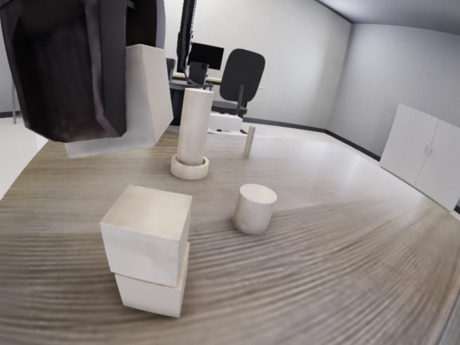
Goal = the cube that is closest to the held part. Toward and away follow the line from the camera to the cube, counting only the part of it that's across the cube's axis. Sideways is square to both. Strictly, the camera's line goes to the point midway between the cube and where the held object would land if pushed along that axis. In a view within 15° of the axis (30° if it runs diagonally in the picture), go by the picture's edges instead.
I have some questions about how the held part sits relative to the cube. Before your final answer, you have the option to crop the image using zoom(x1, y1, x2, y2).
zoom(40, 70, 280, 310)
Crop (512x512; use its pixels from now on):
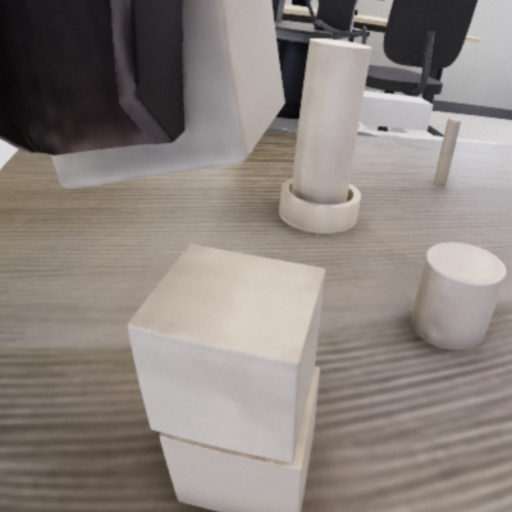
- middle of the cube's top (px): (234, 293)
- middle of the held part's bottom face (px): (180, 143)
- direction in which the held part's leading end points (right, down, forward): [0.08, 0.88, 0.47]
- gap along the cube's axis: 0.0274 m
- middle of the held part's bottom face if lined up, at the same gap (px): (238, 149)
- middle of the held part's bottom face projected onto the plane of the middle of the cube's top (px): (183, 287)

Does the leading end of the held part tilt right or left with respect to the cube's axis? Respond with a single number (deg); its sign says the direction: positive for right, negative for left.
15.1

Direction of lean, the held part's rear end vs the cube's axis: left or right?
left

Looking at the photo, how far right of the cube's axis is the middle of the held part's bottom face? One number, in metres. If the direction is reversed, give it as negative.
-0.0095

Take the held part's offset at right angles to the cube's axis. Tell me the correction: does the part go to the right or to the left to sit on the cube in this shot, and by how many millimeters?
To the right, 9.5 millimeters

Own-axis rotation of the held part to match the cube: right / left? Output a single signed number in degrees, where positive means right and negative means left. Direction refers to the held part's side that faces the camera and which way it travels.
-3.7
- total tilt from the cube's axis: 15.3°
